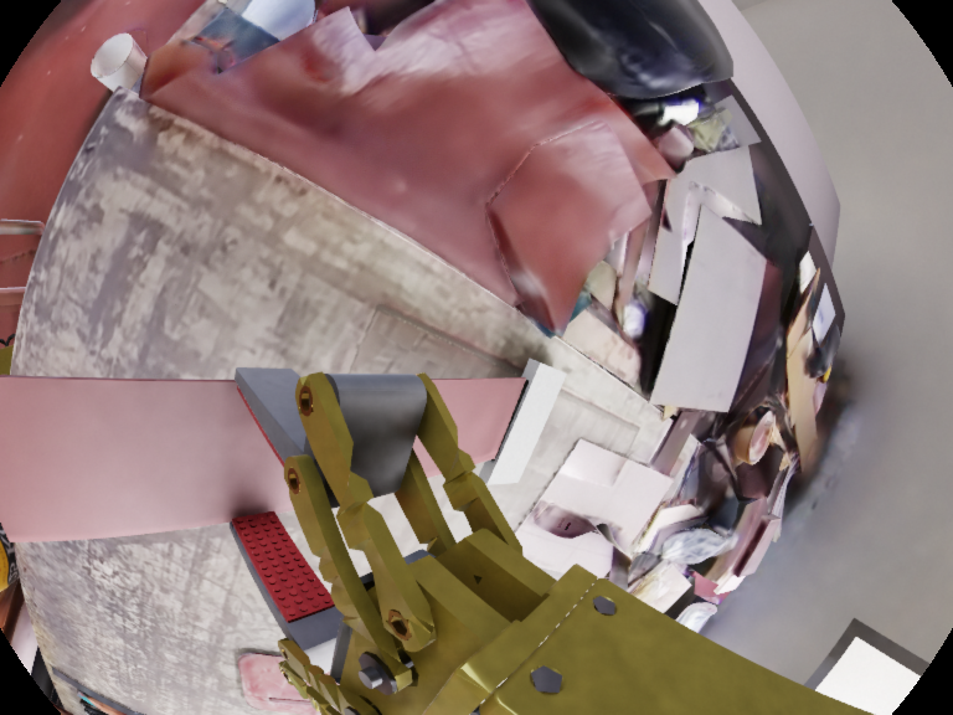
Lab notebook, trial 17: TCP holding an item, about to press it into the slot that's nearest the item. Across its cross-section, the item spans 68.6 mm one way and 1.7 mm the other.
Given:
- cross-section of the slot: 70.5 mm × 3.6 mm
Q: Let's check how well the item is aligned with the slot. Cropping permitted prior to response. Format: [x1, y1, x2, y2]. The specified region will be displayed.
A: [110, 0, 640, 530]
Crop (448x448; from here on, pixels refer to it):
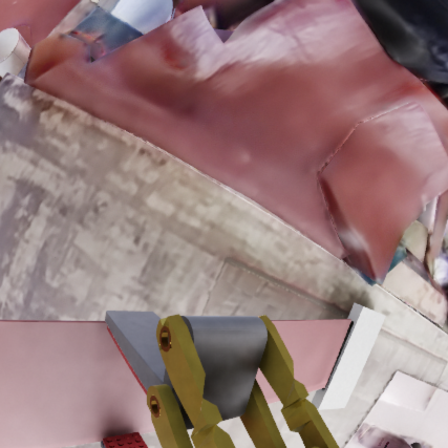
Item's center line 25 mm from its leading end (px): (321, 357)
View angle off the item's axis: 33.3°
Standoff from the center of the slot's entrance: 8.2 mm
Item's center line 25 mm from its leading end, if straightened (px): (320, 351)
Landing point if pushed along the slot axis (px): (342, 355)

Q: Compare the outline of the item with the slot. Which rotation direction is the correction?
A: Counterclockwise

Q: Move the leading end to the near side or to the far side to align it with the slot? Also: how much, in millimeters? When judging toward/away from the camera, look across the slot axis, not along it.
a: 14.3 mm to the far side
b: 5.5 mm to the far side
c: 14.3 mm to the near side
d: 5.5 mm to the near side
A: b

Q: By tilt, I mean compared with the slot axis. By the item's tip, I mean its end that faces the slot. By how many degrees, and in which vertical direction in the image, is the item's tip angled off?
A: 10.7° up

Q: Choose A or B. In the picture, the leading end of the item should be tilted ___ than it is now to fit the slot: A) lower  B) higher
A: A

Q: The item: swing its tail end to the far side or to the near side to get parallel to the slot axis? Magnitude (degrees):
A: 3.2° to the far side

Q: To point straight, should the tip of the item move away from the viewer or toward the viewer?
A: toward
